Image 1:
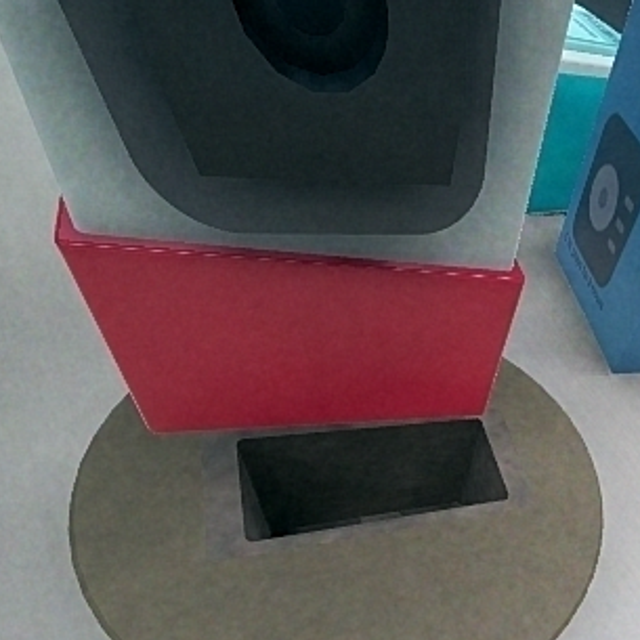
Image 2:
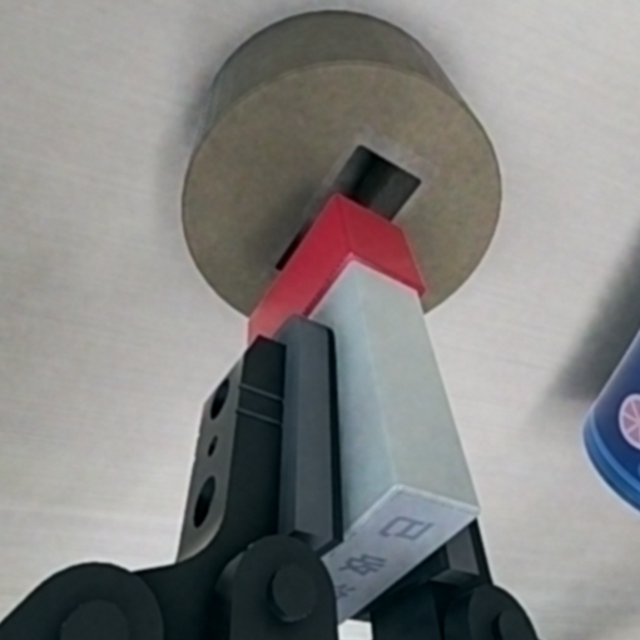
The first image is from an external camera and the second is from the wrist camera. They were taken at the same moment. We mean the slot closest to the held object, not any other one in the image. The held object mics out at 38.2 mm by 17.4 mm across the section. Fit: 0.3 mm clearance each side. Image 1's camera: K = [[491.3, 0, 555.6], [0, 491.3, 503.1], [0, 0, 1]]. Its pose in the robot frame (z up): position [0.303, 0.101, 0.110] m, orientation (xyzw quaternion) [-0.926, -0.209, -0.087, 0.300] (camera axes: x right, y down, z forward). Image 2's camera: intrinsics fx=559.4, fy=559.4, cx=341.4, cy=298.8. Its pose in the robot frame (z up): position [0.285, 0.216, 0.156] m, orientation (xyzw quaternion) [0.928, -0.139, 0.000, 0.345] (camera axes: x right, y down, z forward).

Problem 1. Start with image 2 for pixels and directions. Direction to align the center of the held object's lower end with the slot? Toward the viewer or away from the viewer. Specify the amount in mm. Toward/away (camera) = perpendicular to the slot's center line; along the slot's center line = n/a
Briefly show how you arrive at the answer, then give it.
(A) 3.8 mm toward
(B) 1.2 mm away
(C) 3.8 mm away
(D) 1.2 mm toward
Image 2: leading end at x=321, y=277, slot at x=345, y=226
Image 1: leading end at x=330, y=374, slot at x=380, y=470
Let g be the gap along the axis, d the offset away from image 2's camera, and s the offset to the right in image 2
s ≈ -7.0 mm
In image 2 it looks 10.1 mm out along the axis: 0.55 g + 0.84 d + 0.04 s = 10.1
In image 1 it looks 12.6 mm out along the axis: 0.57 g - 0.63 d - 0.52 s = 12.6
Solving: g = 17.0 mm, d = 1.2 mm
=> D
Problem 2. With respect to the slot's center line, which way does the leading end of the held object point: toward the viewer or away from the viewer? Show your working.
If it were straight, the held object would be seen about 38° from end-on
It's seen about 36° from end-on
Its rear end leans 38 - 36 = 2° toward the viewer, so its leading end points away from the viewer
=> Away
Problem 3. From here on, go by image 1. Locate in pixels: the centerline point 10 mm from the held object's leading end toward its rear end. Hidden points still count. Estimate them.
x=327, y=310
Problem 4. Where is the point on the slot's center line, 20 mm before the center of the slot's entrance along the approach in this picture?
x=380, y=381
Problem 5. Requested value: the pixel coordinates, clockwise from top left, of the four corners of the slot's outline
x=235, y=439, x=480, y=417, x=510, y=499, x=245, y=543
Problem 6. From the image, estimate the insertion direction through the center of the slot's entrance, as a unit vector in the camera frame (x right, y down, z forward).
[-0.29, 0.52, 0.80]
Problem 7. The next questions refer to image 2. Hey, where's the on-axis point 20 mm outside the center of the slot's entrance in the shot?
x=354, y=276
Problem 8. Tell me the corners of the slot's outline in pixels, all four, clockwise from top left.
x=359, y=143, x=423, y=180, x=333, y=294, x=273, y=268
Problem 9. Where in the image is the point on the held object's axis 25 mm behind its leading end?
x=333, y=355
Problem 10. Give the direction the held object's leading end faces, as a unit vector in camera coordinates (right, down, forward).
[-0.11, -0.61, 0.79]
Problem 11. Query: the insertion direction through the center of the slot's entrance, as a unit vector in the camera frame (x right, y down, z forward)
[-0.10, -0.64, 0.76]
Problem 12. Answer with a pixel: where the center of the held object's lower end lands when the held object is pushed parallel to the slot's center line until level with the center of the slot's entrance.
x=317, y=235
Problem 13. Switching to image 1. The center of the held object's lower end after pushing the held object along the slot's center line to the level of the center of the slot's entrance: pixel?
x=339, y=452
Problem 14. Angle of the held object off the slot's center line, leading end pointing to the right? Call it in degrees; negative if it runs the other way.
-2
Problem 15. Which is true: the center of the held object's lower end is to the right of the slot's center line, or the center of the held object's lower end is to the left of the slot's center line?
Left
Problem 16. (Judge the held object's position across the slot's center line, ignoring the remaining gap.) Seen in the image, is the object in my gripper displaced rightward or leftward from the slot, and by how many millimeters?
Leftward, 6.0 mm
